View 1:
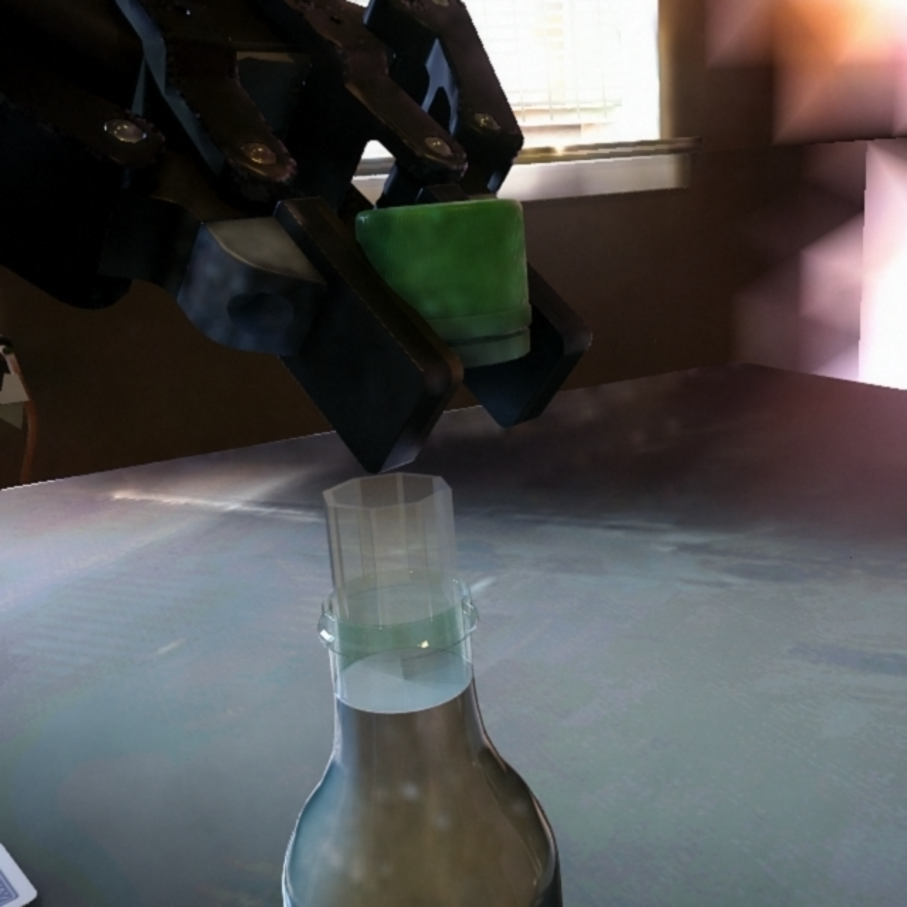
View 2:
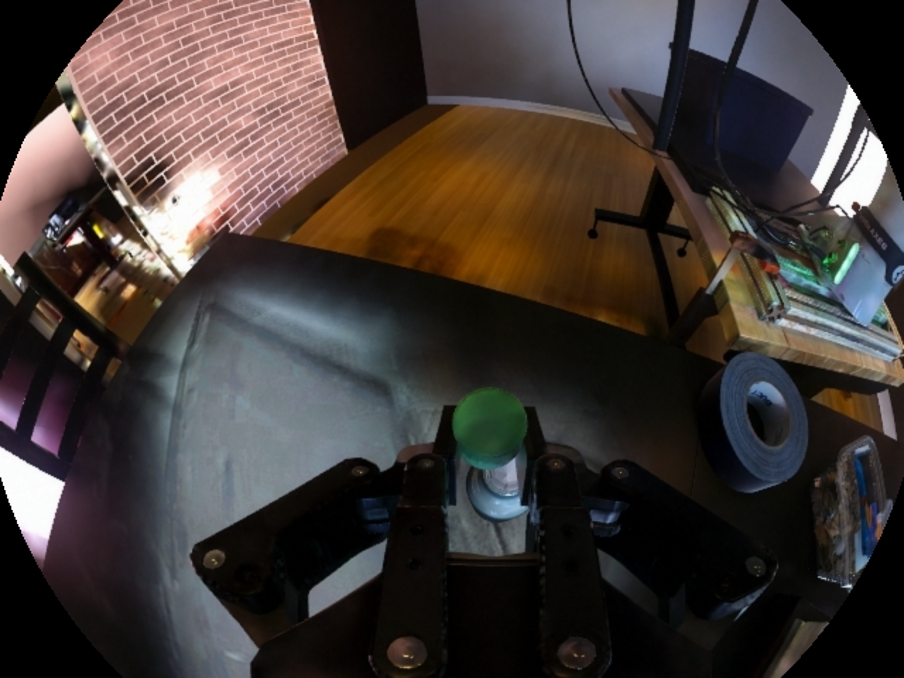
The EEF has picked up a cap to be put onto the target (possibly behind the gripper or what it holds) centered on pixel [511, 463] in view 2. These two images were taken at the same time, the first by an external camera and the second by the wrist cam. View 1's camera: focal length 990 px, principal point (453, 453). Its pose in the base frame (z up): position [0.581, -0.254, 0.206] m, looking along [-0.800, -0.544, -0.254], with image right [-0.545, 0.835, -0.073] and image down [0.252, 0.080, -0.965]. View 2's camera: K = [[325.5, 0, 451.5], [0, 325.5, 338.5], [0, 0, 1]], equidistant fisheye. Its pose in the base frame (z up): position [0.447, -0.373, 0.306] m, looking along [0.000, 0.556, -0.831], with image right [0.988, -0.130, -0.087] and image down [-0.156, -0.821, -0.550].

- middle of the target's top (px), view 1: (386, 490)
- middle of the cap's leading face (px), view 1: (450, 356)
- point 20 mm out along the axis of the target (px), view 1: (374, 363)
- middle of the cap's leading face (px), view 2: (488, 439)
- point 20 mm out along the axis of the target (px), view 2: (516, 452)
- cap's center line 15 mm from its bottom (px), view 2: (489, 427)
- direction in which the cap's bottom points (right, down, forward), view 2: [0.08, 0.55, 0.83]
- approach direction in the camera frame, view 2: [0.09, 0.55, 0.83]
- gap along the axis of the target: 19.7 mm
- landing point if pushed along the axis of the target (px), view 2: (487, 450)
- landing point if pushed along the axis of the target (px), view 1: (459, 478)
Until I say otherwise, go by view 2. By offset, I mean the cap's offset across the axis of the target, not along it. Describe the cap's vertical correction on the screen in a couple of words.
Move it down
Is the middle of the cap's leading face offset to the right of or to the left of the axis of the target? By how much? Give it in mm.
10.3 mm left
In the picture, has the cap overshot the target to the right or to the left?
It has overshot to the left.
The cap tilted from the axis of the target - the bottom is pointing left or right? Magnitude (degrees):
0 degrees
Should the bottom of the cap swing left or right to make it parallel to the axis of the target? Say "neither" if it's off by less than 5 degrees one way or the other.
neither
